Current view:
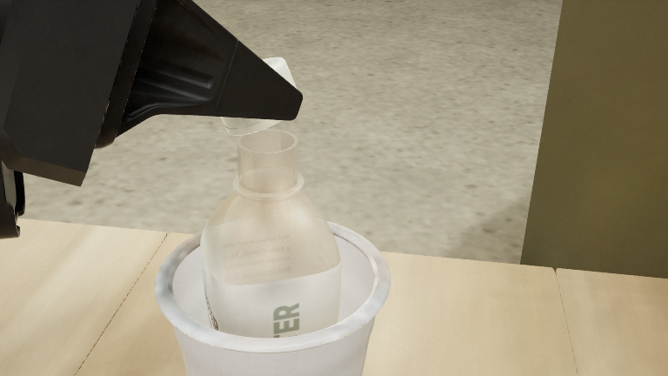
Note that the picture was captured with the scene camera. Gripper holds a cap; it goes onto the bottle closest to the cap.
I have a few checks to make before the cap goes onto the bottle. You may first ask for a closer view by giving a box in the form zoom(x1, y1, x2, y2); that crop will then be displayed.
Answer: zoom(210, 80, 320, 190)
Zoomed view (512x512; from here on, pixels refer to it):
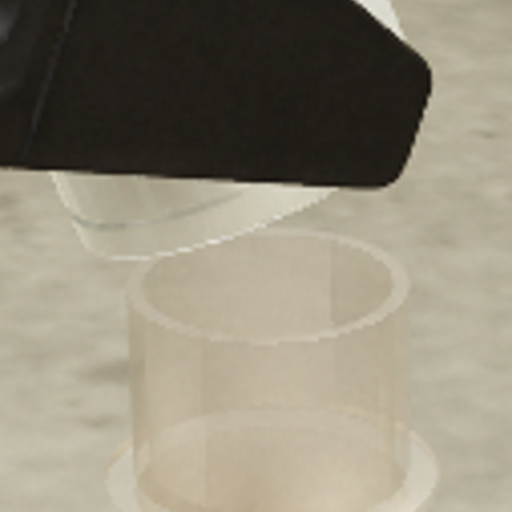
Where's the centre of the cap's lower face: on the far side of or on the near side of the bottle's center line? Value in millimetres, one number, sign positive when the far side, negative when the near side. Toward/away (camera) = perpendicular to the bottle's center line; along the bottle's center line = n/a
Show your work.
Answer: Bottom at (256, 170), bottle at (268, 282)
Gap along the axis ≈ 10.4 mm
Pushed straight on, it lands at (259, 281)
Its miss has a component of 1.2 px to the far side
Scale that way ≈ 4.71 px/mm
Offset = 1.2 / 4.71 = 0.3 mm
Answer: +0.3
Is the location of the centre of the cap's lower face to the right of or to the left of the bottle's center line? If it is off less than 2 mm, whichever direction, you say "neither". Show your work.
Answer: Bottom at (256, 170), bottle at (268, 282)
Gap along the axis ≈ 10.4 mm
Pushed straight on, it lands at (259, 281)
Its miss has a component of 8.7 px left
Scale that way ≈ 11.42 px/mm
Offset = 8.7 / 11.42 = 0.8 mm
Answer: neither
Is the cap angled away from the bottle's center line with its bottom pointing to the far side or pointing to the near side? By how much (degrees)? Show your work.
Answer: If it were straight, the cap would be seen about 68° from end-on
It's seen about 74° from end-on
Its top leans 74 - 68 = 6° to the far side, so its bottom points to the near side
Answer: 6 degrees to the near side
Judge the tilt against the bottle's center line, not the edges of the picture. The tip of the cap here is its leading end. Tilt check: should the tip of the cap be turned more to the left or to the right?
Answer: left
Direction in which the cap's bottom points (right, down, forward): [0.35, 0.85, 0.39]
